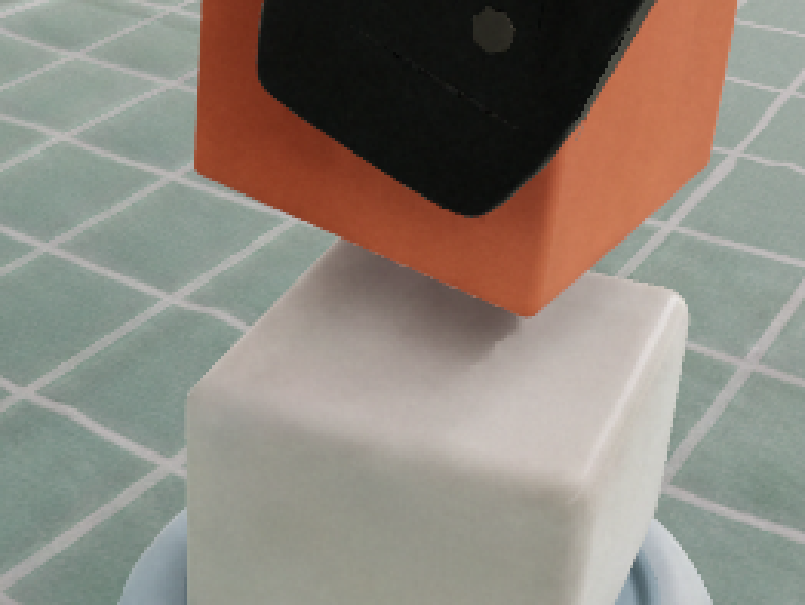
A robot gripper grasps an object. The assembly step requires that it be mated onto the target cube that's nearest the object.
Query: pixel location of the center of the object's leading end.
(460, 173)
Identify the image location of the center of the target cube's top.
(454, 336)
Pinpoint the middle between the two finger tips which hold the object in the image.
(455, 41)
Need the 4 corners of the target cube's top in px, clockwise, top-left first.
(352, 211), (693, 283), (587, 499), (181, 385)
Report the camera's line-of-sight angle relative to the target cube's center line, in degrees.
57
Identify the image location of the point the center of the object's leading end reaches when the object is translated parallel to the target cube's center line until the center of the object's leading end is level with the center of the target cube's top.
(456, 238)
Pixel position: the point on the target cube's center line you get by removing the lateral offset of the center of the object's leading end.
(459, 265)
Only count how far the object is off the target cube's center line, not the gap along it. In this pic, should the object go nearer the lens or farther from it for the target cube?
Nearer
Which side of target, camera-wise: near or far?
Far.
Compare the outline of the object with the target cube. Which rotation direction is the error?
Clockwise
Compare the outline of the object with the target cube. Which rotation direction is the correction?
Counterclockwise
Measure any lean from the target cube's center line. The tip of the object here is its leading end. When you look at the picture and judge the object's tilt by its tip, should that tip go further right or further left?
The tip should go further right.
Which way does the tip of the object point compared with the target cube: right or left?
Left
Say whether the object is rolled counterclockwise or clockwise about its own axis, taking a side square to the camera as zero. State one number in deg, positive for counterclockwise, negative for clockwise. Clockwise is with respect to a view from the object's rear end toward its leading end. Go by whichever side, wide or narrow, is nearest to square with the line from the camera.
-29
